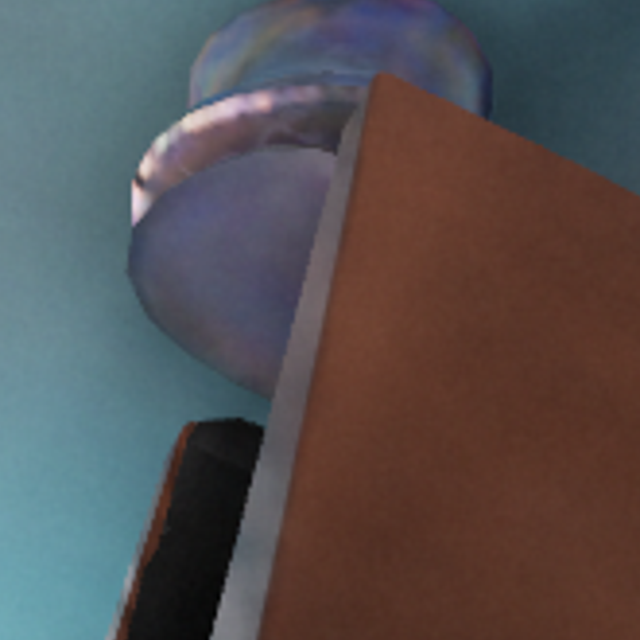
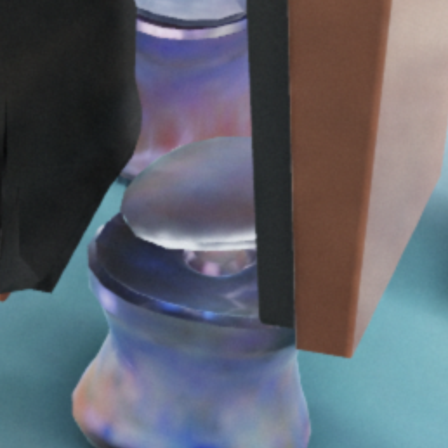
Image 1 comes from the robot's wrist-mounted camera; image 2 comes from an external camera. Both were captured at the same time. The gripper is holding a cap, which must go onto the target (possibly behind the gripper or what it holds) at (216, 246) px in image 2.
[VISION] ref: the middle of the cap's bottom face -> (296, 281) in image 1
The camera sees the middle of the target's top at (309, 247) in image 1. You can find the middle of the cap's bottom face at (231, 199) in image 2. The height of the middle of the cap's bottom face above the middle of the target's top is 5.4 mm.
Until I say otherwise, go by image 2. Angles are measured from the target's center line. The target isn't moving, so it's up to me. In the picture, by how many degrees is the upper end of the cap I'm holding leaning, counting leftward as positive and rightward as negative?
7.9°
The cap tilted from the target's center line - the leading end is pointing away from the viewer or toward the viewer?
Toward
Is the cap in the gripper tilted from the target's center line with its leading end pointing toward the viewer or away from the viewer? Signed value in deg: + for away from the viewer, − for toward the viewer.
-4.7
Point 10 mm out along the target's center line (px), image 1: (285, 332)
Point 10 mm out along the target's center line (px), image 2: (229, 157)
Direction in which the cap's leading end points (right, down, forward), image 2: [0.15, 0.80, 0.58]
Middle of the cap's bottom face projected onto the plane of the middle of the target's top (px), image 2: (224, 246)
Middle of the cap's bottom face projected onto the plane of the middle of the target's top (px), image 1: (308, 237)
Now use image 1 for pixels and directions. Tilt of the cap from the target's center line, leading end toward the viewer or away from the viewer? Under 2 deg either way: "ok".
Toward
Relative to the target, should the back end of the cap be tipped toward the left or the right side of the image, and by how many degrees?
Toward the right side, 4.1 degrees
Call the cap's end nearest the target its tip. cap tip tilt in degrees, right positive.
4.1
